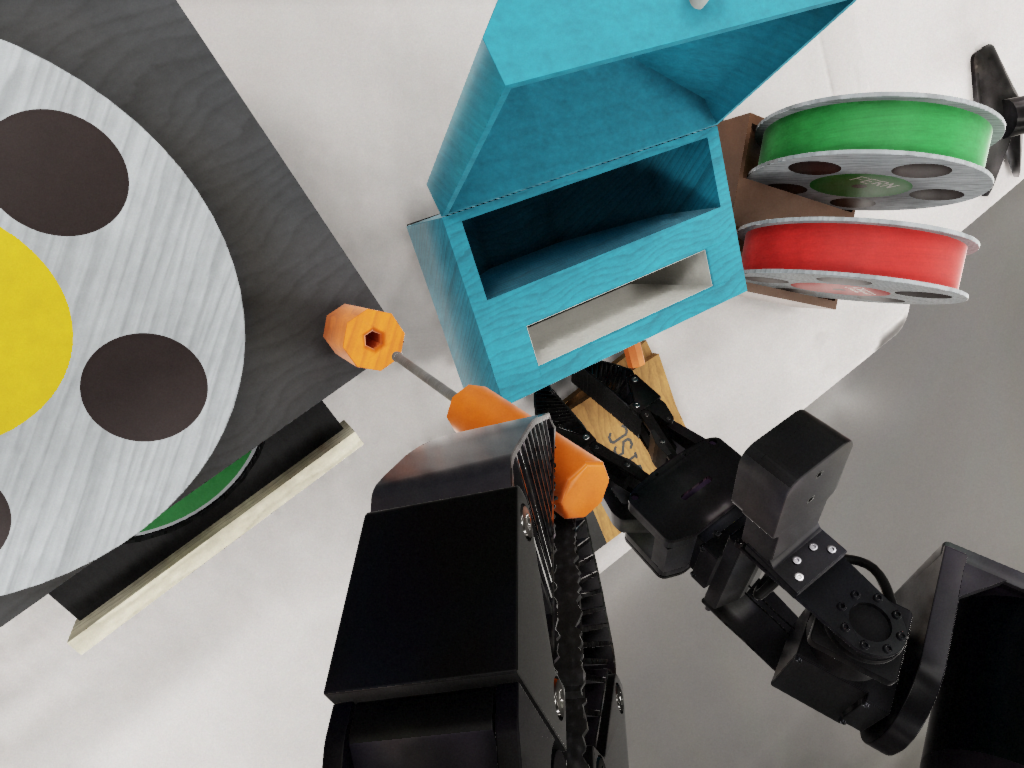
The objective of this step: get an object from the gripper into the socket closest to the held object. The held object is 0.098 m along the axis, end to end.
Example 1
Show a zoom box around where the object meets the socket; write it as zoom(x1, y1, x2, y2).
zoom(340, 290, 450, 400)
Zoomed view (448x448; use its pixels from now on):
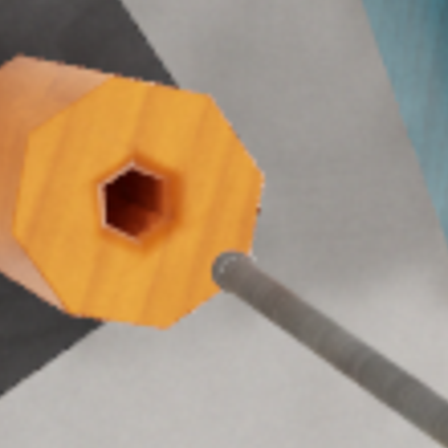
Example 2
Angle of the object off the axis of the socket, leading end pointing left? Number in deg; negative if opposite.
9.7
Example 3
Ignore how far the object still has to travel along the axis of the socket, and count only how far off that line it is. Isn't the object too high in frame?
No
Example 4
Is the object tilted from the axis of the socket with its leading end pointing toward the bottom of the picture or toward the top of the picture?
Up
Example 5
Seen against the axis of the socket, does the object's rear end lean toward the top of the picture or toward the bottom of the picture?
Down
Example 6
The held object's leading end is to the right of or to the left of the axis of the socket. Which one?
Right
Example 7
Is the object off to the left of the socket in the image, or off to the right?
It's off to the right.
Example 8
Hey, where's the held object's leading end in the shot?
(223, 264)
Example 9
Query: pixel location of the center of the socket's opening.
(141, 204)
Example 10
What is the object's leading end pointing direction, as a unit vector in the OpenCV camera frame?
[-0.57, -0.34, 0.74]
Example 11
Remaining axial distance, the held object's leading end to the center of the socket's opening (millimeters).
Hard to tell from nearly end-on: about 20 to 44 mm. A look from the side would help.
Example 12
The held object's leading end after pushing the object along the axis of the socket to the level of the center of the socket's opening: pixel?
(155, 235)
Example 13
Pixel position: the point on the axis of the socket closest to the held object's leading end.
(208, 230)
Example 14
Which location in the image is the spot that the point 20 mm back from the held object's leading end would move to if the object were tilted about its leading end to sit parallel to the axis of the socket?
(293, 295)
